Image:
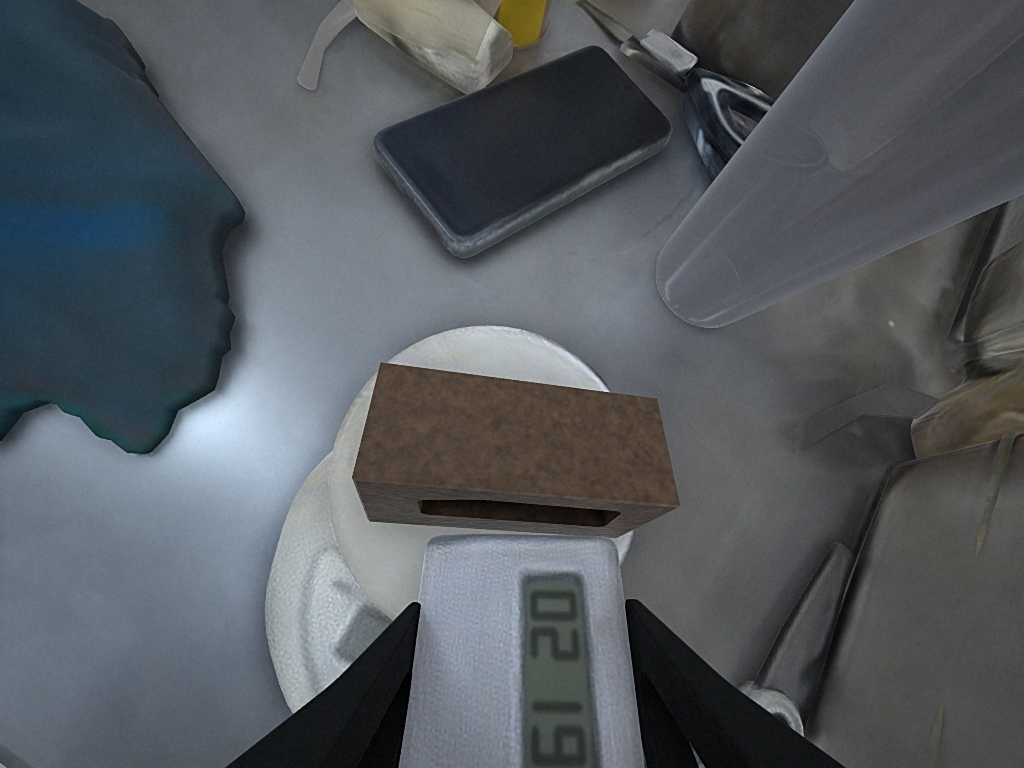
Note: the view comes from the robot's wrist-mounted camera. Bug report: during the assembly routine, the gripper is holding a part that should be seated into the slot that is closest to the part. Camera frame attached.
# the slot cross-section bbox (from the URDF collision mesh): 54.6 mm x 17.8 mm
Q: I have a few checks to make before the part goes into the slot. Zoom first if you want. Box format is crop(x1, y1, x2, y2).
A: crop(270, 318, 720, 768)
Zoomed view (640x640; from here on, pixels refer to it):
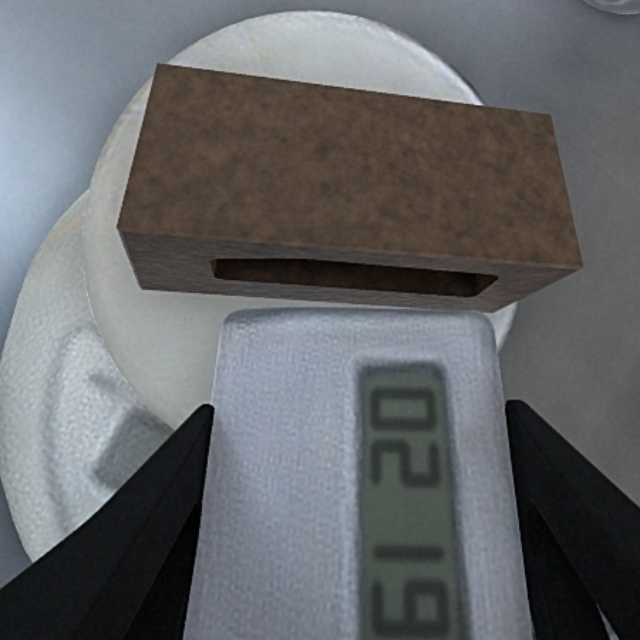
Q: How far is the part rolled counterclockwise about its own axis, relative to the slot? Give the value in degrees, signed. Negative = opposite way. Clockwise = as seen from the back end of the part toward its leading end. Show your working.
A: Across its leading end, its midline runs from [230, 312] to [487, 316]
Matched to the slot, that would run from [228, 305] to [478, 322]
So it's rolled about 12° counterclockwise
=> +12
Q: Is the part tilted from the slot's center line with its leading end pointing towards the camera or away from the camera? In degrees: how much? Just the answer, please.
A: 0 degrees
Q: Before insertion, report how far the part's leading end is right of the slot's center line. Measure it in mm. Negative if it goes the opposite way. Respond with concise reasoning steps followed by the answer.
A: Leading end at [358, 314], slot at [356, 277]
Gap along the axis ≈ 4.5 mm
Pushed straight in, it lands at [358, 291]
Its miss has a component of 2.2 px right
Scale that way ≈ 5.06 px/mm
Offset = 2.2 / 5.06 = 0.4 mm
=> +0.4
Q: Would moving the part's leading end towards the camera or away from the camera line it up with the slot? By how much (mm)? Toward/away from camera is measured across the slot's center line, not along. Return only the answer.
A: 10.9 mm towards
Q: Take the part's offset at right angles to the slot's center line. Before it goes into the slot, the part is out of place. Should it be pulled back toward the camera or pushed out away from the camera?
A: Pulled back
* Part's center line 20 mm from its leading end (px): [357, 430]
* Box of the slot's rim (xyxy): [211, 258, 495, 296]
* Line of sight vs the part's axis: 78 degrees
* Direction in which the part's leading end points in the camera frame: [0.02, -0.83, 0.55]
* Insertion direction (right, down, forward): [0.02, -0.84, 0.55]
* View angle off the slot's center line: 75 degrees
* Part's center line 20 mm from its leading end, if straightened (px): [357, 430]
